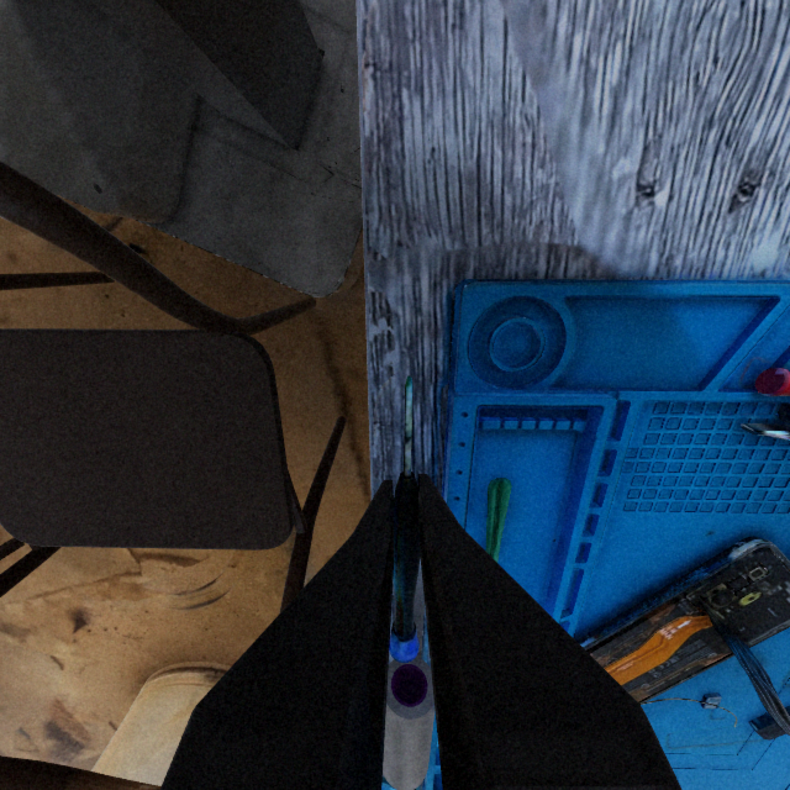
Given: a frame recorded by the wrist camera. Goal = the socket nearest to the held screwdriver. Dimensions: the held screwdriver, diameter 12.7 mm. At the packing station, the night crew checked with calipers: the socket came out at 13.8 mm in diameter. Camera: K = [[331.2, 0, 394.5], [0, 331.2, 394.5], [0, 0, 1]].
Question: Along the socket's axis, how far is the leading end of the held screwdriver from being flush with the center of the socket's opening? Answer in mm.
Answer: 23.9 mm
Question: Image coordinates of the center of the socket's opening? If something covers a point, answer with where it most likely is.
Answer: (409, 684)
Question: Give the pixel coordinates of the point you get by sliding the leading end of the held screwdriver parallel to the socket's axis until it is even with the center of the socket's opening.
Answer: (401, 683)
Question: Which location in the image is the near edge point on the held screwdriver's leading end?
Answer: (402, 664)
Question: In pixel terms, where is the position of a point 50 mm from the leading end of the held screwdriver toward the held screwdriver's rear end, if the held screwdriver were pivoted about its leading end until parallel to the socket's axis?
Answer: (408, 556)
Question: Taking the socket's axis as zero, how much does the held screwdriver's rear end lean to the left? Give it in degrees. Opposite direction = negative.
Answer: 1
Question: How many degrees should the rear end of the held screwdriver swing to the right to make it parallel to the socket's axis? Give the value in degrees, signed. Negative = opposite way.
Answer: 1
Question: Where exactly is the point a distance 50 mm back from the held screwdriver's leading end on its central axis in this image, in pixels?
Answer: (405, 556)
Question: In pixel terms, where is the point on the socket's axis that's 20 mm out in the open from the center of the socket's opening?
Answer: (411, 654)
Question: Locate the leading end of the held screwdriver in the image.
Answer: (403, 647)
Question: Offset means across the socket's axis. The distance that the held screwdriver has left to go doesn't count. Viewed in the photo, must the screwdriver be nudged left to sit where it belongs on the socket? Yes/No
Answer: No
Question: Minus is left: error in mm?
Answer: -3.4 mm
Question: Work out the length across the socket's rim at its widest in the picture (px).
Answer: 37 px
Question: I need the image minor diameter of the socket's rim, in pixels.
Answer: 31 px
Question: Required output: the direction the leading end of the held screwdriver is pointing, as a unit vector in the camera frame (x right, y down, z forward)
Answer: [0.00, 0.93, 0.36]
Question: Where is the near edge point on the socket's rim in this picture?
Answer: (408, 703)
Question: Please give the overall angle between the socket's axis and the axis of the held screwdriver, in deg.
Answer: 1°
